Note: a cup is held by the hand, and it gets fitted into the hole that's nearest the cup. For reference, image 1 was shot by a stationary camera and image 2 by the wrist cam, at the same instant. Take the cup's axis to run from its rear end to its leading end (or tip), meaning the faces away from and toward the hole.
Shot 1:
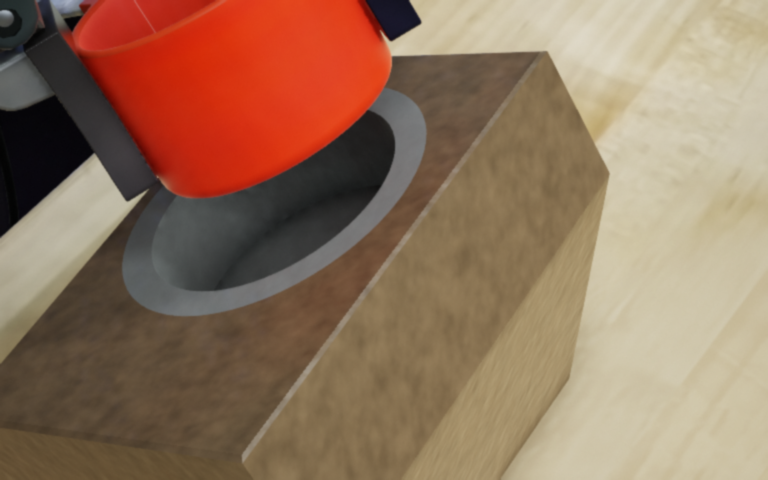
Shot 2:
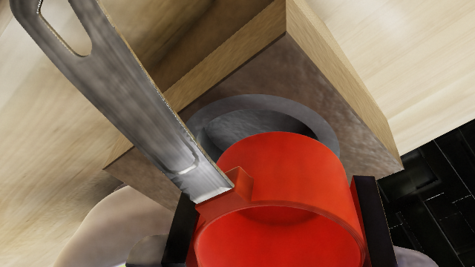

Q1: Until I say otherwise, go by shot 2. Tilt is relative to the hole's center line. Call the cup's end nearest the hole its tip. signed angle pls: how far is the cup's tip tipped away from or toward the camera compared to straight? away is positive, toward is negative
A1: +8°
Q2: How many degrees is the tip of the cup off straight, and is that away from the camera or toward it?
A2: 8°, away from the camera
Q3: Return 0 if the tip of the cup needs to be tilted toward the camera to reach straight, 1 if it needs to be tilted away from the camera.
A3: 0
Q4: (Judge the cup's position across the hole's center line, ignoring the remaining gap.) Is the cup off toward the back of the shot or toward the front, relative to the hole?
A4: Toward the front
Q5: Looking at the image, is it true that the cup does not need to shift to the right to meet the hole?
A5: Yes
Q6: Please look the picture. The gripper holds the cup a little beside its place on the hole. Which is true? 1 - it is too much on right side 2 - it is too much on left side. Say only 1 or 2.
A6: 1
